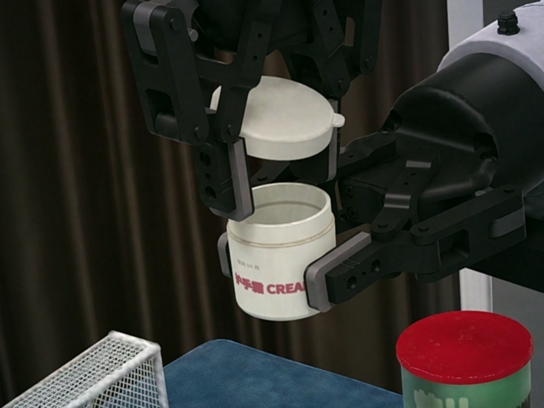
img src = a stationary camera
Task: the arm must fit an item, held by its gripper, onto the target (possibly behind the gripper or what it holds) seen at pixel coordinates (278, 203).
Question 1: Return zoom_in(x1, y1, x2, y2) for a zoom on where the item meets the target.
zoom_in(120, 80, 350, 310)
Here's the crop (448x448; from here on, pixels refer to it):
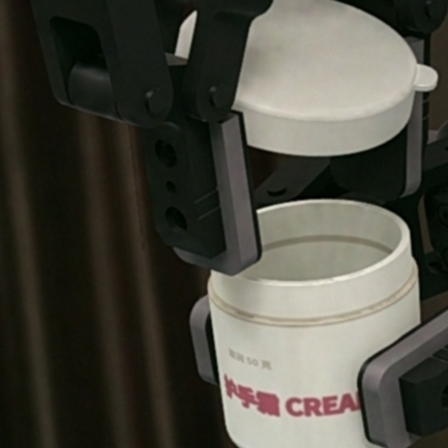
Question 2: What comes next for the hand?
Tilt the item's top 13 degrees left and 10 degrees farther from the camera, pivoting on its lower end. Move the item 0.5 mm right. Then push it straight on.
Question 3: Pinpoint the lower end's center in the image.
x=291, y=91
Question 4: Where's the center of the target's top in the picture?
x=309, y=239
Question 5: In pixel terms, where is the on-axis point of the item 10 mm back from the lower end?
x=298, y=52
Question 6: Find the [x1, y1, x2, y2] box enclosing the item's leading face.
[171, 29, 411, 157]
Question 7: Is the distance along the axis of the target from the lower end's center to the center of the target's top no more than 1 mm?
No
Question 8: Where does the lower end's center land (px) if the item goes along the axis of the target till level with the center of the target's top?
x=306, y=239
